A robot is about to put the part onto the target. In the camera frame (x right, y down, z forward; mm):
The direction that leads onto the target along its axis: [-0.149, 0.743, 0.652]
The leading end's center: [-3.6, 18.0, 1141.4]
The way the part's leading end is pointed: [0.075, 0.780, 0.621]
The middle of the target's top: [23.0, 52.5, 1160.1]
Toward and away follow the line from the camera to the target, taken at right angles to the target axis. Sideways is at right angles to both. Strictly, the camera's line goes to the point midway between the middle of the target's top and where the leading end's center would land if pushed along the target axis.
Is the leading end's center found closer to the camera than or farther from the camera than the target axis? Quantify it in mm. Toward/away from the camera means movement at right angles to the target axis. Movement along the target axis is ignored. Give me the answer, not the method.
3.8 mm farther
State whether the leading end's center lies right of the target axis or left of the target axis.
left
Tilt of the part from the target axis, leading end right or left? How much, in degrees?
13 deg right
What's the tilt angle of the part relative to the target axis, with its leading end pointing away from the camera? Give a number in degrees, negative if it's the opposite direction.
-1
